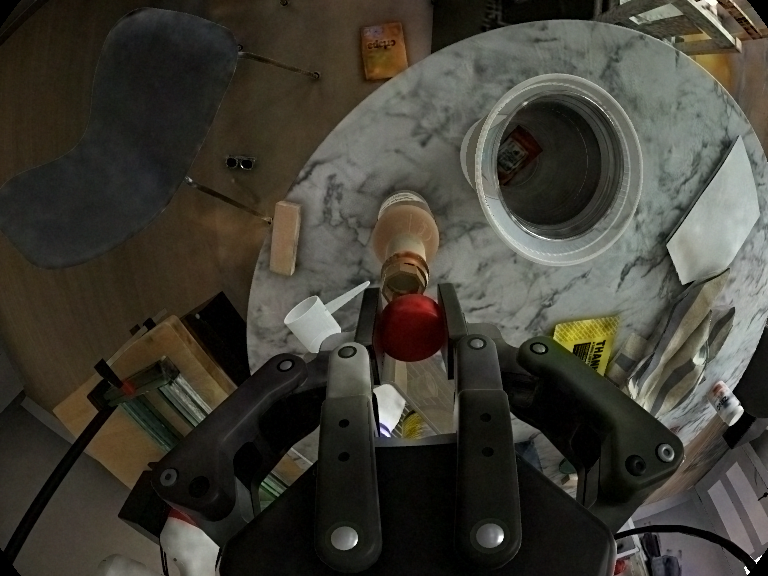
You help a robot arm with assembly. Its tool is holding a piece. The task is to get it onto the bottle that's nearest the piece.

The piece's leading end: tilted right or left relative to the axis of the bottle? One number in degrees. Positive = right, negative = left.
1

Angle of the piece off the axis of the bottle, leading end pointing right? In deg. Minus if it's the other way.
1

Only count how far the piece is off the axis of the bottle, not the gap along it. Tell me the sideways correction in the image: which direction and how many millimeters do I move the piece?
Left, 4 mm

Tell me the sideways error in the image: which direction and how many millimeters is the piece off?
Right, 4 mm

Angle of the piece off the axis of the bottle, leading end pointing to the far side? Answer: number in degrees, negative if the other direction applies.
0
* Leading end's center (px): (410, 320)
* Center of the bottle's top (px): (403, 290)
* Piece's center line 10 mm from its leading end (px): (410, 334)
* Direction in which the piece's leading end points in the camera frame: [0.08, -0.44, 0.90]
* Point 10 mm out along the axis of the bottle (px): (402, 300)
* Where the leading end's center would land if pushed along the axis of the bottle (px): (410, 290)
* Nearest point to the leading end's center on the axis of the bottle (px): (402, 320)
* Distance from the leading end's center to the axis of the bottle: 4 mm
